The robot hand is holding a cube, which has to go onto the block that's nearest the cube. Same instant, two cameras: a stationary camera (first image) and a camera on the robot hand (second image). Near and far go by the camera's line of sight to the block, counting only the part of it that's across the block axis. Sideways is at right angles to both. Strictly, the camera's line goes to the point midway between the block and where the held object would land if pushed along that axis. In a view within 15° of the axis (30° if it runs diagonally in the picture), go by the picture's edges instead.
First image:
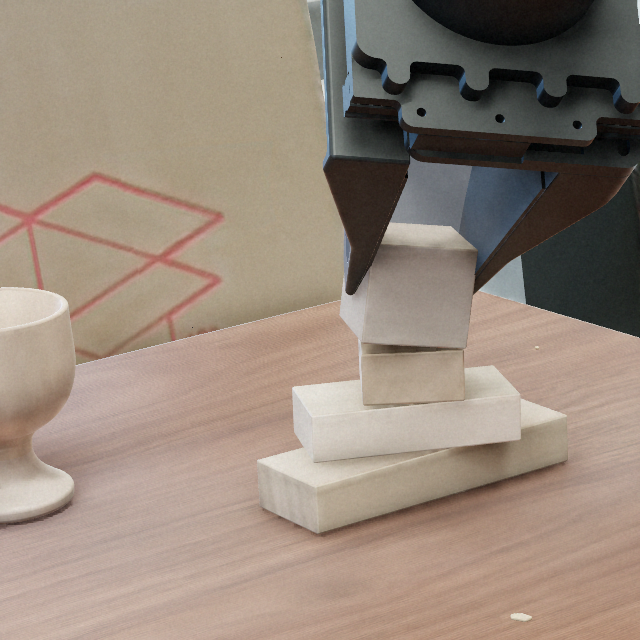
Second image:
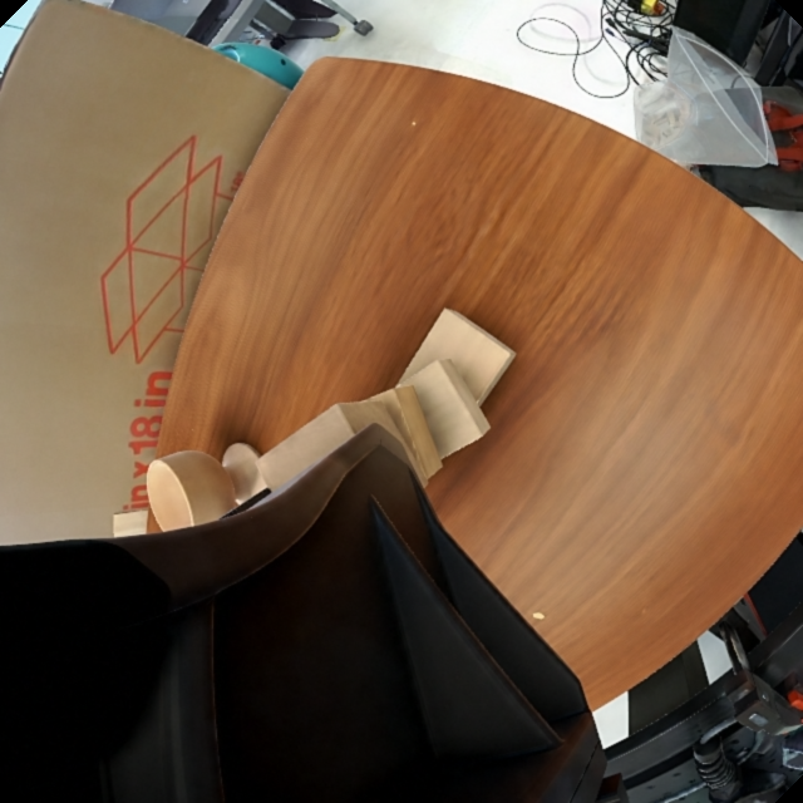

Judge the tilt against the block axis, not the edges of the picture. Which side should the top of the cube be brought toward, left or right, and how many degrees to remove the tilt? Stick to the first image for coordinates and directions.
Left, 9°
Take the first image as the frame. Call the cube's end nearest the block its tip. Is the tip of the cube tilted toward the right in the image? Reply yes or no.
no
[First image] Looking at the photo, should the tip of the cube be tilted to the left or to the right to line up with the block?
To the right.
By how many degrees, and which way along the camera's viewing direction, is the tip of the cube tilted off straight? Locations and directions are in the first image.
2° toward the camera
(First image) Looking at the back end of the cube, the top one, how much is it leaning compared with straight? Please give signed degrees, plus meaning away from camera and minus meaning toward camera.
+2°
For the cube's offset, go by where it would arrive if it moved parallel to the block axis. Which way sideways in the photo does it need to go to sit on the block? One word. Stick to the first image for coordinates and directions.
right
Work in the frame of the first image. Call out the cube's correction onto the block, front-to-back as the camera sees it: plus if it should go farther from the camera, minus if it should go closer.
+4.4 mm
